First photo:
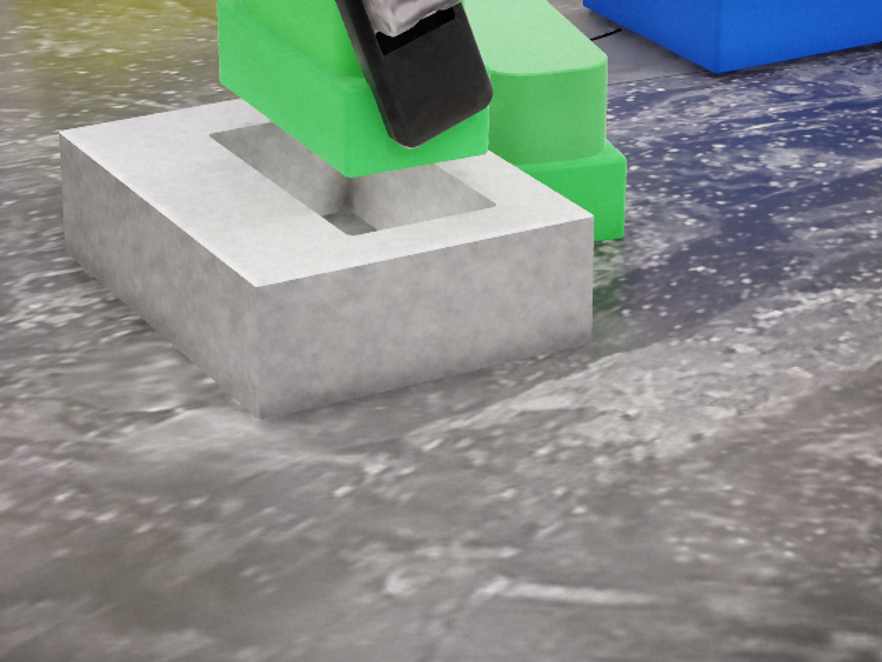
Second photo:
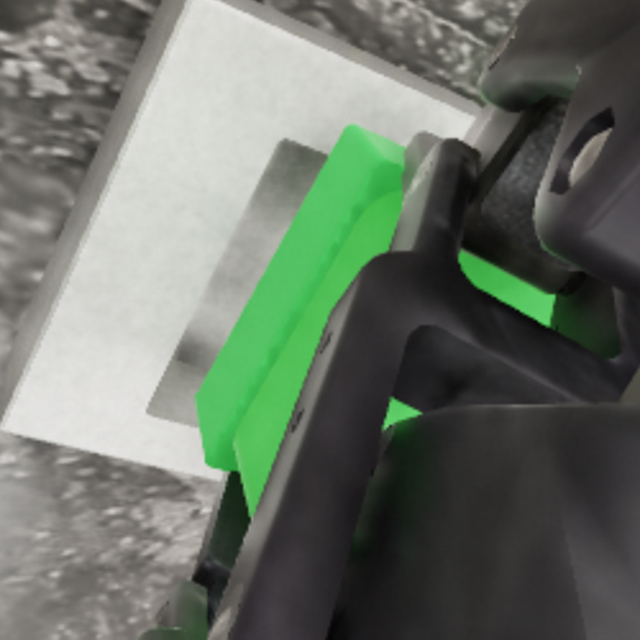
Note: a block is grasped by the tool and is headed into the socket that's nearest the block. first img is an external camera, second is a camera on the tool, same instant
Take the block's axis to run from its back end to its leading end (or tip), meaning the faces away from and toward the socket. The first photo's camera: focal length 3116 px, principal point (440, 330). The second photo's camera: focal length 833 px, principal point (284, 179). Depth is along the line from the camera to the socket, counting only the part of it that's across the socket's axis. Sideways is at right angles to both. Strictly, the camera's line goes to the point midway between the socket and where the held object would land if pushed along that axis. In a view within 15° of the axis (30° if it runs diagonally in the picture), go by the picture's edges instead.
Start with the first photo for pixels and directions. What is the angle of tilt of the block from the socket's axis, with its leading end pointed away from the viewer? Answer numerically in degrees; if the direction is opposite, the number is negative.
0

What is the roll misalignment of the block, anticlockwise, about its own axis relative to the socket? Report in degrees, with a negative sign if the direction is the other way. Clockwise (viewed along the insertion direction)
-2

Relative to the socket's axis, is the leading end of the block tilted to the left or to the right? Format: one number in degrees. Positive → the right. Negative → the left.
-1

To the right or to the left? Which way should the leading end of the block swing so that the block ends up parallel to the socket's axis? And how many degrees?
right, 1°

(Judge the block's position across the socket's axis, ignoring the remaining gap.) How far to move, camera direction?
10.7 mm toward the camera.

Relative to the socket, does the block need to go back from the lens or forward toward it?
Forward toward the lens, 10.7 mm.

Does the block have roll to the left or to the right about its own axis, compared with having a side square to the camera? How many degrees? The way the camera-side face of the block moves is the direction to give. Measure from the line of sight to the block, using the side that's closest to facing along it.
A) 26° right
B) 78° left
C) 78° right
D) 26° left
A
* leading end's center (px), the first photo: (350, 116)
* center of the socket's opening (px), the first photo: (348, 169)
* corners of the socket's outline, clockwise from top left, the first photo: (206, 134), (347, 108), (499, 206), (349, 236)
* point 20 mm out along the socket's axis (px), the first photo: (347, 74)
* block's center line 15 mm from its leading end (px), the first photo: (349, 46)
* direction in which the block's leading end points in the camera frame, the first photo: [-0.01, 0.91, 0.40]
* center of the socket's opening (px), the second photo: (283, 306)
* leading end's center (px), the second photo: (336, 294)
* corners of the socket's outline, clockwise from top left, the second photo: (281, 135), (428, 195), (284, 450), (143, 414)
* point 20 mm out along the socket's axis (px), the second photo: (306, 365)
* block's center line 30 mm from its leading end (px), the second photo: (387, 391)
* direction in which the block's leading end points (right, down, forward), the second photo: [-0.21, -0.39, 0.90]
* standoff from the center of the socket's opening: 7.3 mm
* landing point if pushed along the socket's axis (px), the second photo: (326, 275)
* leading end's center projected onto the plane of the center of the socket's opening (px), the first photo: (350, 150)
